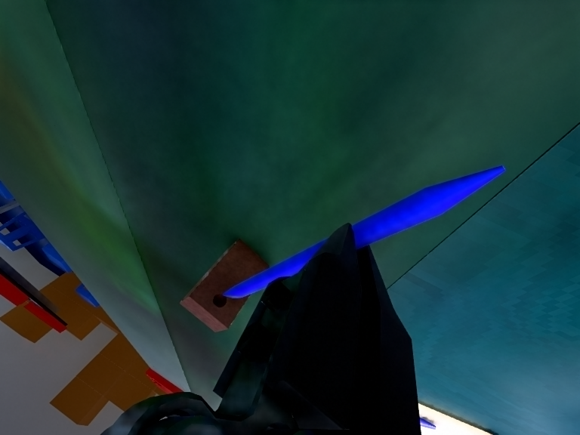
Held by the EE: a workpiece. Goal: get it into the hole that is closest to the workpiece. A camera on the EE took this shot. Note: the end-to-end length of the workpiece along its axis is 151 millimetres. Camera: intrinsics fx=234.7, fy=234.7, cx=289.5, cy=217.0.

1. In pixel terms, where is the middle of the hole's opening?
(219, 300)

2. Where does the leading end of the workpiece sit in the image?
(228, 296)

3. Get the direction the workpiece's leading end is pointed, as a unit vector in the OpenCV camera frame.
[-0.59, 0.42, 0.69]

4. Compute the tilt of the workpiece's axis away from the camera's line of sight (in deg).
25.0°

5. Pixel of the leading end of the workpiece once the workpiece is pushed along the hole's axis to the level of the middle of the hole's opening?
(223, 298)

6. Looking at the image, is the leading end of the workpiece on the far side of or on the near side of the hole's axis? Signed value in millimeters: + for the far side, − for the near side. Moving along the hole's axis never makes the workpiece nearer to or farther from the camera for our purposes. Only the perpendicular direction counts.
2.4

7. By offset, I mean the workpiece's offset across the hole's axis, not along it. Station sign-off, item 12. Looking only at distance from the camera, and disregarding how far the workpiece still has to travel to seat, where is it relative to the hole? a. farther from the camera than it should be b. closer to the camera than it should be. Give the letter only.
a

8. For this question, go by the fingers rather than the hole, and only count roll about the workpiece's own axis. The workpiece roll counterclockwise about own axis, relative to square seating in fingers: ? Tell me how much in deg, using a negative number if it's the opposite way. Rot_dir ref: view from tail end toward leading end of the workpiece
25.0

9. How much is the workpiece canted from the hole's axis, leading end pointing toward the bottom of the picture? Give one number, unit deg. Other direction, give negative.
-0.6

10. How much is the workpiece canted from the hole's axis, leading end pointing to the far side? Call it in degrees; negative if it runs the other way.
-0.9

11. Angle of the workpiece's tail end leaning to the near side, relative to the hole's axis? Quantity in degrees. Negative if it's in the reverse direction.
-0.9
